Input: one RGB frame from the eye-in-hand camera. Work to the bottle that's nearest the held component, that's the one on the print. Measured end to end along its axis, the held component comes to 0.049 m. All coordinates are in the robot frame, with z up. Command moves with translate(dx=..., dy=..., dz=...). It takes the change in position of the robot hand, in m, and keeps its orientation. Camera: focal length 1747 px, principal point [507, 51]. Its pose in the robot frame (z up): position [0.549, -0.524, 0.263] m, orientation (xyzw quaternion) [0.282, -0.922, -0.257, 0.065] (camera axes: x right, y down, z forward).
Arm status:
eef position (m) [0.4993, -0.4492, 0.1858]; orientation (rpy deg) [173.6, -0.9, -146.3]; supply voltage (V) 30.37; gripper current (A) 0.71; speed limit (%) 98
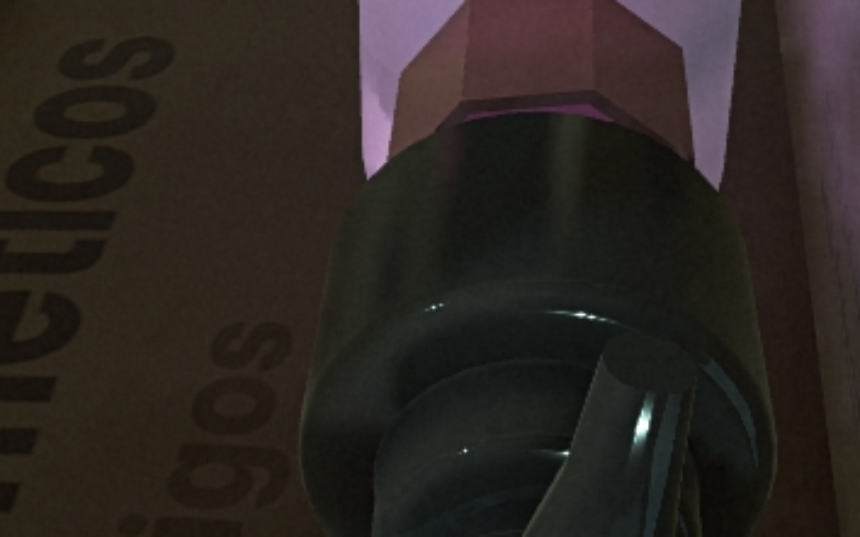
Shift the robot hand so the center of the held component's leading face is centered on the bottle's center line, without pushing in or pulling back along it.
translate(dx=-0.0013, dy=0.0012, dz=0.0000)
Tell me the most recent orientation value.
[173.6, -0.9, -146.3]
